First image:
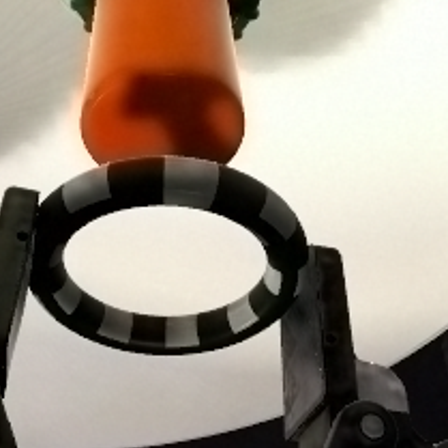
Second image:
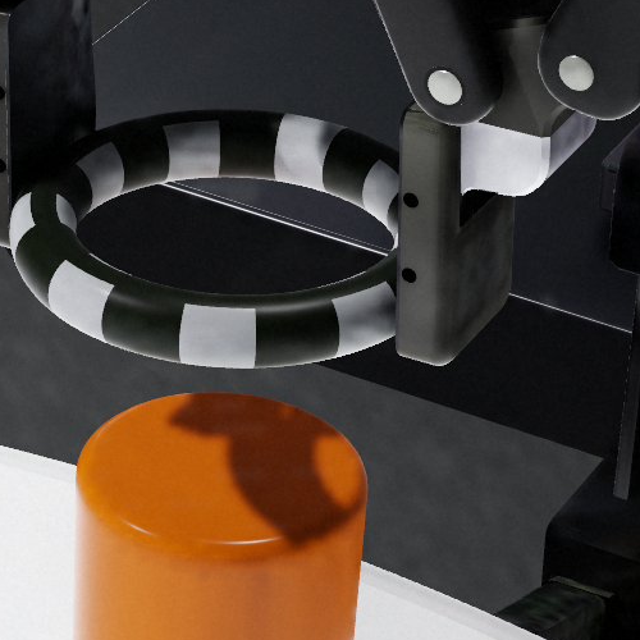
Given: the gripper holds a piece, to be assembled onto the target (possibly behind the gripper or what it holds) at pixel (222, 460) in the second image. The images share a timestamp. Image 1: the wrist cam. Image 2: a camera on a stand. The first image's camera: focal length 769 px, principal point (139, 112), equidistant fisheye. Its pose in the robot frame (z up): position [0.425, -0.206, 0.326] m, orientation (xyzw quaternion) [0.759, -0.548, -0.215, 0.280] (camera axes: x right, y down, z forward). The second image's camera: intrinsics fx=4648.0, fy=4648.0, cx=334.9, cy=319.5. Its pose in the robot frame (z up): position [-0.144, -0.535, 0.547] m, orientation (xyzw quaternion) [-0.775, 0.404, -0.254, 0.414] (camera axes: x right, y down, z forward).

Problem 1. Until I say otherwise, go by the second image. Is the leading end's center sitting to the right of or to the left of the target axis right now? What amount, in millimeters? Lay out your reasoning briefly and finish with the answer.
Leading end at (234, 265), target at (222, 460)
Gap along the axis ≈ 32.8 mm
Pushed straight on, it lands at (222, 468)
Its miss has a component of 0.7 px to the right
Scale that way ≈ 7.27 px/mm
Offset = 0.7 / 7.27 = 0.1 mm
So: right, 0.1 mm

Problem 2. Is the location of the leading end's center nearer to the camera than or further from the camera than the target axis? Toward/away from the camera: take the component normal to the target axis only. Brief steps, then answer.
The second image: leading end at (234, 265), target at (222, 460)
The first image: leading end at (165, 249), target at (162, 137)
Let g be the gap along the axis, d the offset away from the second image's camera, and s the offset to the right in the second image
s ≈ 0.1 mm
In the second image it looks 26.2 mm out along the axis: 0.83 g + 0.55 d = 26.2
In the first image it looks 23.8 mm out along the axis: 0.68 g - 0.71 d - 0.17 s = 23.8
Solving: g = 32.9 mm, d = -2.0 mm
So: nearer

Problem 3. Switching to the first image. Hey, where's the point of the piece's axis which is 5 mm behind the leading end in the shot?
(164, 268)

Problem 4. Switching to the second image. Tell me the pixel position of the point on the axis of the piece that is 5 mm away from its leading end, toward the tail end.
(235, 232)

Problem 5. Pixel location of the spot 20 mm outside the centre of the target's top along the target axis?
(229, 338)

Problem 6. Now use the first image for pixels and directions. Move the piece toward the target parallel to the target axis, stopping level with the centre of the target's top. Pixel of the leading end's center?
(164, 143)

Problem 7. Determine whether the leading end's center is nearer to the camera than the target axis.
no

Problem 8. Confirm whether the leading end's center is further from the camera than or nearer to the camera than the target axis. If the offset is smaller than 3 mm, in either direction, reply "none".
none
